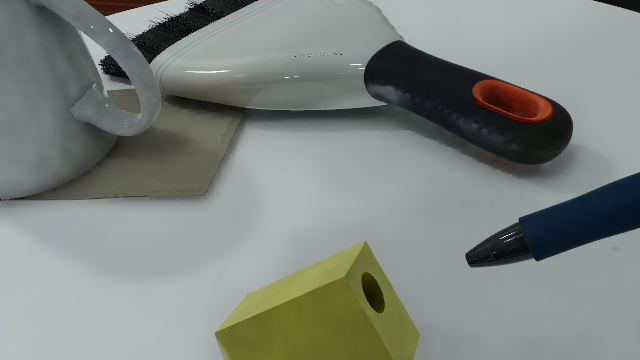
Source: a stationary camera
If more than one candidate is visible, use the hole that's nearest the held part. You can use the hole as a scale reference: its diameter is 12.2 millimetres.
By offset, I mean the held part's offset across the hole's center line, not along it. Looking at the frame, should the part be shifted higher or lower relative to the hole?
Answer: Higher

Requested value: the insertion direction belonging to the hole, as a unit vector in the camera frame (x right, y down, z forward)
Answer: [-0.82, 0.42, 0.40]

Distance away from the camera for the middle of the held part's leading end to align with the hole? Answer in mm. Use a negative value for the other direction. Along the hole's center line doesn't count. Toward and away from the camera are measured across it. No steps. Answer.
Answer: 6

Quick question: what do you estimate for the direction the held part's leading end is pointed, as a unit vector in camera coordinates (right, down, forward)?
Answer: [-0.87, 0.37, 0.33]

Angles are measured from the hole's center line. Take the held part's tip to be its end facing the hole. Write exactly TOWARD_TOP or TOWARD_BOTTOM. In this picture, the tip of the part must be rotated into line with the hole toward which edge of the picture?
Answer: TOWARD_BOTTOM

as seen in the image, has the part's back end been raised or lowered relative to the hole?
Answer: it's been lowered.

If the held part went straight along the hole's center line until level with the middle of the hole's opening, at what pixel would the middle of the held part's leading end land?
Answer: [368, 301]

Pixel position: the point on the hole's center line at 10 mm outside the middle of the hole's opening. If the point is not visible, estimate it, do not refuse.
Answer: [404, 279]

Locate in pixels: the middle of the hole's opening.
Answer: [373, 292]

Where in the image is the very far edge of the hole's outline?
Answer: [381, 289]

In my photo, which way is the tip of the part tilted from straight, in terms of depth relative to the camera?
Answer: Toward the camera

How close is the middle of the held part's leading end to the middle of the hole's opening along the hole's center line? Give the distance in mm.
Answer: 30 mm

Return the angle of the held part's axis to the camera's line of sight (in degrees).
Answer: 80

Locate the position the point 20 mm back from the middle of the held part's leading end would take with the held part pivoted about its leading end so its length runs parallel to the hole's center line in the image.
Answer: [543, 229]

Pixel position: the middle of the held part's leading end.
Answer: [467, 260]

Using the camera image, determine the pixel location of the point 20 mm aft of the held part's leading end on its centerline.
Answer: [545, 233]
